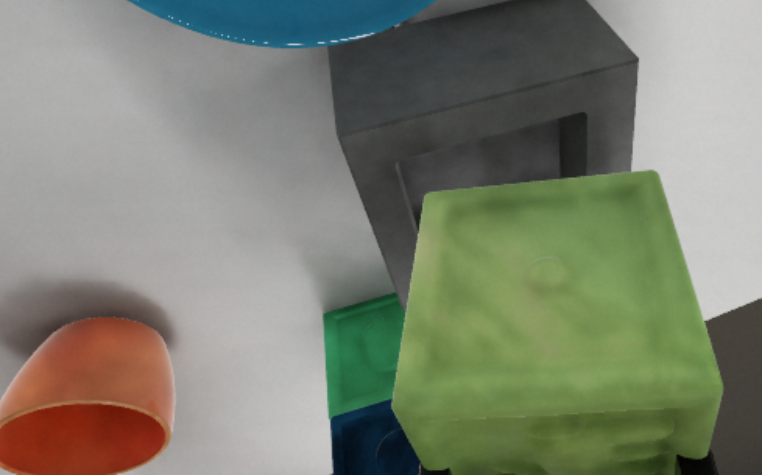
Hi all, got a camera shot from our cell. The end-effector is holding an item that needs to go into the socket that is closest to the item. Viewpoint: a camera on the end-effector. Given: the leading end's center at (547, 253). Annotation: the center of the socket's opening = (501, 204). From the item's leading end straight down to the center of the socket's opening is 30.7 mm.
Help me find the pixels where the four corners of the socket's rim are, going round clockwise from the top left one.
(392, 161), (586, 110), (587, 238), (430, 283)

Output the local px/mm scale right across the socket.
3.2

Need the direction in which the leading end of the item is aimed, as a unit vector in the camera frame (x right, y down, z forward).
[0.03, -0.66, 0.75]

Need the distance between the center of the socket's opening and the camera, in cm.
18.0 cm

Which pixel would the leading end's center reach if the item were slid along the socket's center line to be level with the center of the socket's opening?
(513, 177)

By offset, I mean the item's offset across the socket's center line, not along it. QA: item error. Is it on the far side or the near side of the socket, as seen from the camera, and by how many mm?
Near side, 9 mm

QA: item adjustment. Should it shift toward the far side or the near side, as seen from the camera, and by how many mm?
Far side, 9 mm

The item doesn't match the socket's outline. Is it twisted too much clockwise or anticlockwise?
anticlockwise

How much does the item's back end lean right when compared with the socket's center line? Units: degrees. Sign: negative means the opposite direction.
-15

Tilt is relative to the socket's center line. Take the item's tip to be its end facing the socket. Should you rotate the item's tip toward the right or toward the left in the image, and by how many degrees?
Toward the left, 15°

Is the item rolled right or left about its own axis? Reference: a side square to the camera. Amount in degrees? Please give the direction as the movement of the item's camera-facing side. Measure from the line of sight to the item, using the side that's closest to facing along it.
left, 2°
